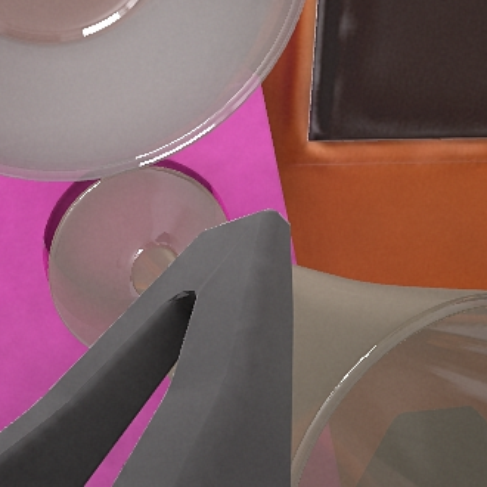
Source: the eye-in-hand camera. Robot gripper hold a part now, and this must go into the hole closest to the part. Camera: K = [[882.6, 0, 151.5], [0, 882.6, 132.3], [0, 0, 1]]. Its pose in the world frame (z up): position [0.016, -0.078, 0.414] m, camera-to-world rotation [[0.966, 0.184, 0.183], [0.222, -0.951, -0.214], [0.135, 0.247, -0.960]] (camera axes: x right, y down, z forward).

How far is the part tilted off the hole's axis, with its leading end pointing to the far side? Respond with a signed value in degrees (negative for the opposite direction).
4

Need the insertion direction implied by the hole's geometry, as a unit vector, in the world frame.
[0.00, 0.00, -1.00]

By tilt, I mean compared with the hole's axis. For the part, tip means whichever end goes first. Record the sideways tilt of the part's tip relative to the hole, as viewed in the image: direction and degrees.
Left, 15°

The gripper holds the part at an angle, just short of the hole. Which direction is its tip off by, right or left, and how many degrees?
Left, 15 degrees

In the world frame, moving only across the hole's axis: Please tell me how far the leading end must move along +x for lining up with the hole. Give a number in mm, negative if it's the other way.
0.4

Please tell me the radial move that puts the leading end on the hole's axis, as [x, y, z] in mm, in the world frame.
[0.4, 0.0, 0.0]

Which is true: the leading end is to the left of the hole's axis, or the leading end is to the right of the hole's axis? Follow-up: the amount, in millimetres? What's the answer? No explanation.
left, 0.3 mm

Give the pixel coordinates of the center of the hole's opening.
[139, 248]

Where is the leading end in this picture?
[142, 262]

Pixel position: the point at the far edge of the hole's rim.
[165, 331]

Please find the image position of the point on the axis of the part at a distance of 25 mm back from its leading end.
[188, 292]

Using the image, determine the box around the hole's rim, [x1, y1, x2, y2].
[42, 156, 233, 336]

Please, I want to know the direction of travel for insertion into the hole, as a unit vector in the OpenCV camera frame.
[-0.13, -0.25, 0.96]

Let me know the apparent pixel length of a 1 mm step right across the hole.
4.5

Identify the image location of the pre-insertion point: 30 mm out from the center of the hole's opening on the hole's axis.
[158, 307]

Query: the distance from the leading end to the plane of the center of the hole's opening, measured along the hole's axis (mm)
8.1 mm

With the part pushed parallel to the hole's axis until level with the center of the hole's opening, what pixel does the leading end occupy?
[137, 248]

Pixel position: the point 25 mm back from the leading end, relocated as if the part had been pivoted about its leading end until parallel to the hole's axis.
[158, 314]

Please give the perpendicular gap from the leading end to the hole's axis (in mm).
0.4 mm
